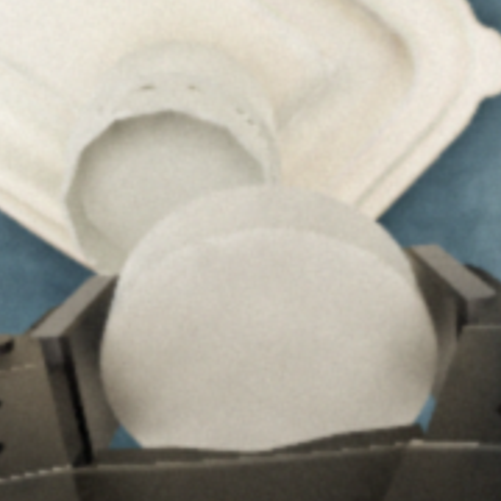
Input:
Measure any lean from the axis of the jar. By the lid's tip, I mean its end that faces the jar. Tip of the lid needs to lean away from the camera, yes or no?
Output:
No

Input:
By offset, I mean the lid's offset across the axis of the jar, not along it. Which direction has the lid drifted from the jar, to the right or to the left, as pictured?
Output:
It has drifted to the right.

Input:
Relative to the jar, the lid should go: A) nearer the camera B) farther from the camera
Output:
A
